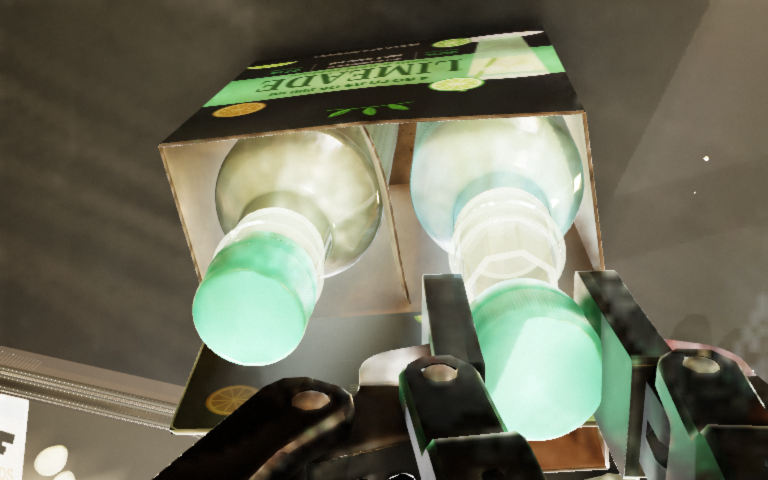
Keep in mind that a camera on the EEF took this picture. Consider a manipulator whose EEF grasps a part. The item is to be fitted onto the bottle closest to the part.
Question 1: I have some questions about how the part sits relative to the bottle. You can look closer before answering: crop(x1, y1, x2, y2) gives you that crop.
crop(360, 170, 660, 470)
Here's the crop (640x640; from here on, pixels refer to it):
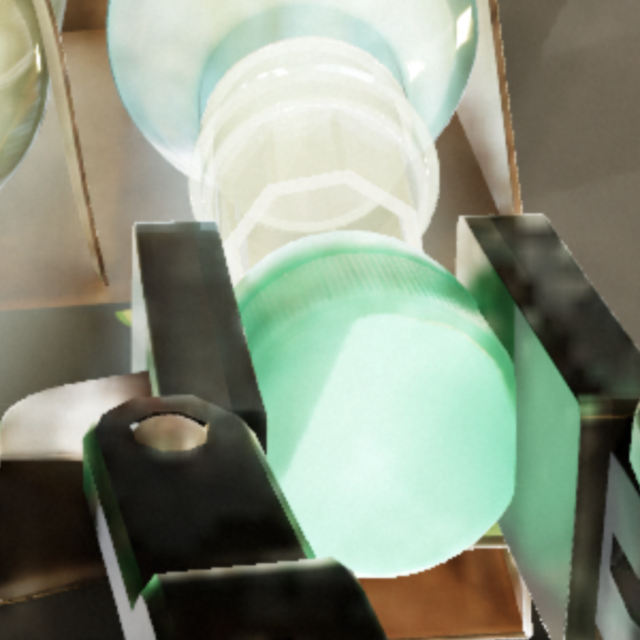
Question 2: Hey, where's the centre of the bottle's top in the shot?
(325, 263)
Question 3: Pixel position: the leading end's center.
(343, 359)
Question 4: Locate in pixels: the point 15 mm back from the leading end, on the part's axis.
(371, 422)
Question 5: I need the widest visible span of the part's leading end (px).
272 px
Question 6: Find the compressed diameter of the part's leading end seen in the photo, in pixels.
253 px
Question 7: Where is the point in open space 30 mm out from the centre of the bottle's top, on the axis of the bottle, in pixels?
(349, 423)
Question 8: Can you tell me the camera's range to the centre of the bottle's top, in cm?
18.7 cm
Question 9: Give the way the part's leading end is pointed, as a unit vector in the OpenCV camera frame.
[-0.01, -0.23, 0.97]
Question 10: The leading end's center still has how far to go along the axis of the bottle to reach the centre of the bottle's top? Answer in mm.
16.1 mm
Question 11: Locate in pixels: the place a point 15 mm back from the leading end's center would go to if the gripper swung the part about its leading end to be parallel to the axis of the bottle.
(356, 448)
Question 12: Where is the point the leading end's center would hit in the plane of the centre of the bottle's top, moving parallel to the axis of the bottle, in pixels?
(330, 279)
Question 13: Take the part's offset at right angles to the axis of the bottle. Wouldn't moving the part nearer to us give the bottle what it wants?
Yes
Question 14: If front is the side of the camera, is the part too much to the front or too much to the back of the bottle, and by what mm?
Too much to the back, 1.9 mm.
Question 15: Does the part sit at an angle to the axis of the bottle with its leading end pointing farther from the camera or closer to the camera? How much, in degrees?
Farther, 9°
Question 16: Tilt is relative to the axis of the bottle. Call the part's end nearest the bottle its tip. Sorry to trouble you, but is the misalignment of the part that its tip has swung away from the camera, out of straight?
Yes
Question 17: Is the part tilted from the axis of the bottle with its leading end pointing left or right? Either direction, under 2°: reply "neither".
Left
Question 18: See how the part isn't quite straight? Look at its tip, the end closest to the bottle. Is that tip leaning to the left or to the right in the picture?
Left
